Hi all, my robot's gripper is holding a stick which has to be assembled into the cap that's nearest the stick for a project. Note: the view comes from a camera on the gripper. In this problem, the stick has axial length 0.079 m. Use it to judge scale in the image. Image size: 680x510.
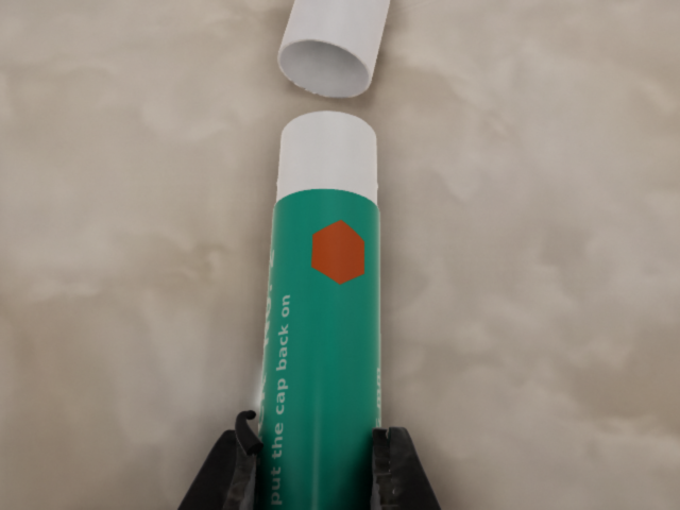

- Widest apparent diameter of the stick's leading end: 95 px
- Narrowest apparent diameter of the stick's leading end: 53 px
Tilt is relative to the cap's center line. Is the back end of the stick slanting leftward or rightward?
It slants rightward.
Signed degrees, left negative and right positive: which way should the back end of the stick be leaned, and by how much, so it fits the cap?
-10.8°
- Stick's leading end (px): [328, 138]
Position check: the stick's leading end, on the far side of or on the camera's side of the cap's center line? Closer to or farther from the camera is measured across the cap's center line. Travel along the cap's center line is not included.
Camera's side
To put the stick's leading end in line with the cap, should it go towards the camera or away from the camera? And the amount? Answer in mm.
4.2 mm away
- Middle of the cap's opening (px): [324, 70]
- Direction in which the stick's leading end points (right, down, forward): [0.02, -0.92, 0.39]
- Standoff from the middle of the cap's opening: 16.4 mm
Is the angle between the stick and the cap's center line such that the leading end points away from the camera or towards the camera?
Away
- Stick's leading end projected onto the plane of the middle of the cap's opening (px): [348, 64]
